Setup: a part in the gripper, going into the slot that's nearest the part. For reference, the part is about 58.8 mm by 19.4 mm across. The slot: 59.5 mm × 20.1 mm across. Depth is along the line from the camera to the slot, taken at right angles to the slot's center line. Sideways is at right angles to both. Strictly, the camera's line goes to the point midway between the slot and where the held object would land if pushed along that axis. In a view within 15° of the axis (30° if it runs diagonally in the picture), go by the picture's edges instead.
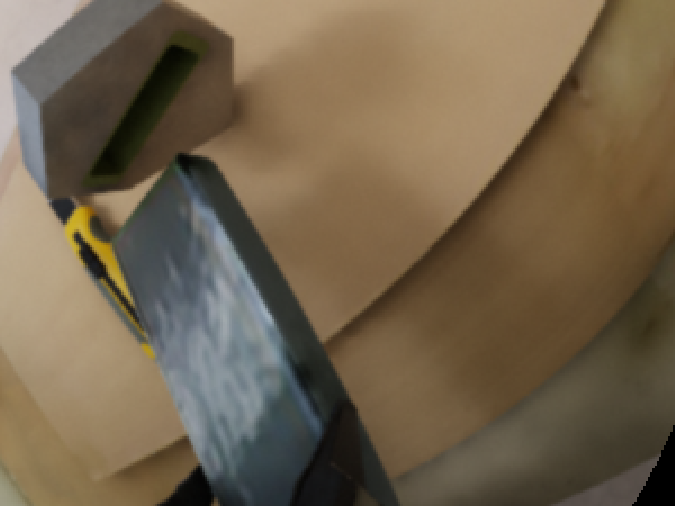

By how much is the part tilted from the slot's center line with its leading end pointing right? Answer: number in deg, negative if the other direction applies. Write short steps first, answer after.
Leading end at (156,200)
50 mm back along its center line: (207,305)
If it were straight, that would be at (235,291)
The difference has a component of 27.7 px left
At about 2.67 px/mm, that's 27.7 / 2.67 = 10.4 mm
Its tail end leans asin(10.4 / 50) = 12° that way, so its leading end points right
Answer: 12
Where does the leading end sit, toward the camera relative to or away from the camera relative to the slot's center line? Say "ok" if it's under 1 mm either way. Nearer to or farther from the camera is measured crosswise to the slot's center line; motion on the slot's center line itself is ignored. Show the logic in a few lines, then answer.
Leading end at (156,200), slot at (143,116)
Gap along the axis ≈ 16.3 mm
Pushed straight in, it lands at (133,174)
Its miss has a component of 35.2 px away from the camera
Scale that way ≈ 1.2 px/mm
Offset = 35.2 / 1.2 = 29.3 mm
Answer: Away
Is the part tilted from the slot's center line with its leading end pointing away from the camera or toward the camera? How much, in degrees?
Away, 12°
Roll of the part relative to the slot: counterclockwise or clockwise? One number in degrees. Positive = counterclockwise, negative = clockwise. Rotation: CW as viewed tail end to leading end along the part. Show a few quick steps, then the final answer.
Across its leading end, its midline runs from (124,239) to (193,152)
Matched to the slot, that would run from (120,239) to (197,153)
So it's rolled about 5° counterclockwise
Answer: 5
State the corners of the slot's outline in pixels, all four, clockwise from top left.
(170,43), (201,55), (122,174), (87,177)
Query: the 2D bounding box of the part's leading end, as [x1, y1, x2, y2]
[109, 149, 209, 239]
